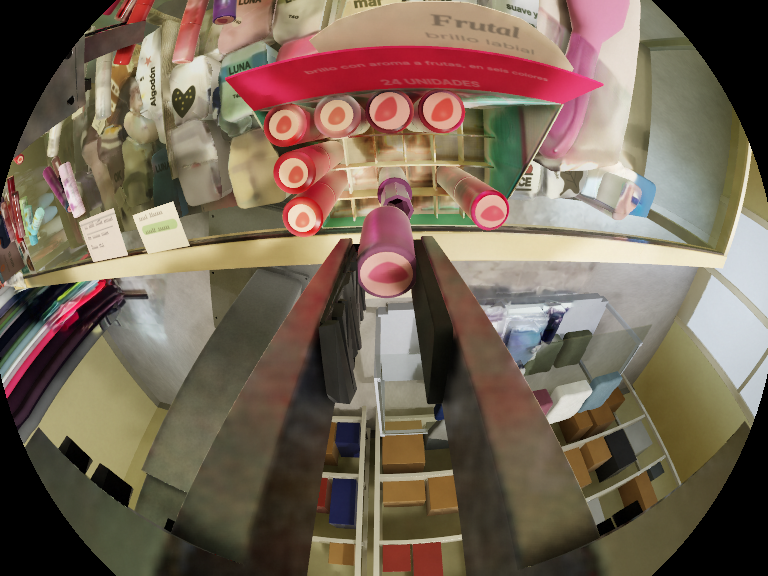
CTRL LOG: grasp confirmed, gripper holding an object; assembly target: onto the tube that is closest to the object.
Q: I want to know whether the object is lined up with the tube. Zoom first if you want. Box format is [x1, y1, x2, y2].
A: [340, 200, 450, 310]
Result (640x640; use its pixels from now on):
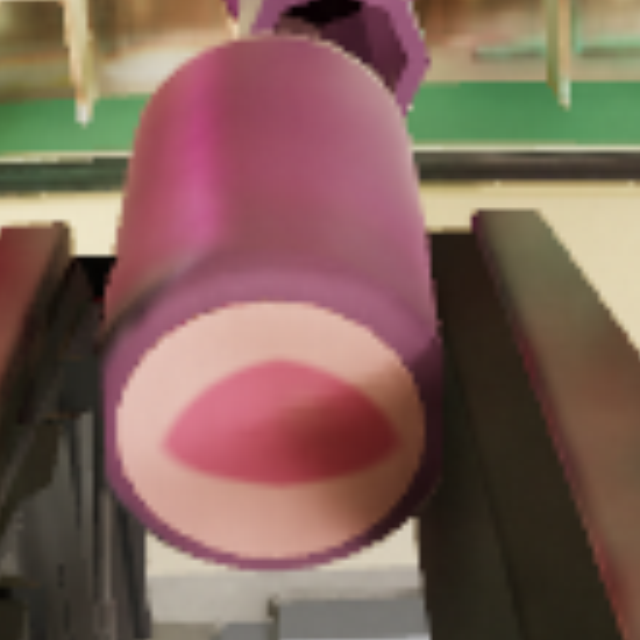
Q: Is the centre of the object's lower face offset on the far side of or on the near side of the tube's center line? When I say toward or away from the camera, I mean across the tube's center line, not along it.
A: far side
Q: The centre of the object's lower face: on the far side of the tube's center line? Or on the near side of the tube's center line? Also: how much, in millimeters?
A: 2.4 mm to the far side
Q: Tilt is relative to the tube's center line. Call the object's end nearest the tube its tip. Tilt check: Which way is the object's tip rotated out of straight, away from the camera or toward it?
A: The tip is rotated 4° toward the camera.
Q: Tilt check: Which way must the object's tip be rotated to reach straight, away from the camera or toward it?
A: The tip must be rotated 4° away from the camera.
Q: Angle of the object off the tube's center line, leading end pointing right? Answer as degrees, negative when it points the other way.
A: 1
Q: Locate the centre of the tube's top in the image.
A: (334, 60)
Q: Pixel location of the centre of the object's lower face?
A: (271, 160)
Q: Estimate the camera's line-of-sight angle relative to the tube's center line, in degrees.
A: 17
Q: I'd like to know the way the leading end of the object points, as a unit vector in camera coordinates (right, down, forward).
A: [0.01, -0.60, 0.80]
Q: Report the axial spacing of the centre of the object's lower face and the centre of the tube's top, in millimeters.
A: 11.8
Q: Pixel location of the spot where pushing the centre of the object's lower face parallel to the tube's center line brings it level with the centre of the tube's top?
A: (269, 100)
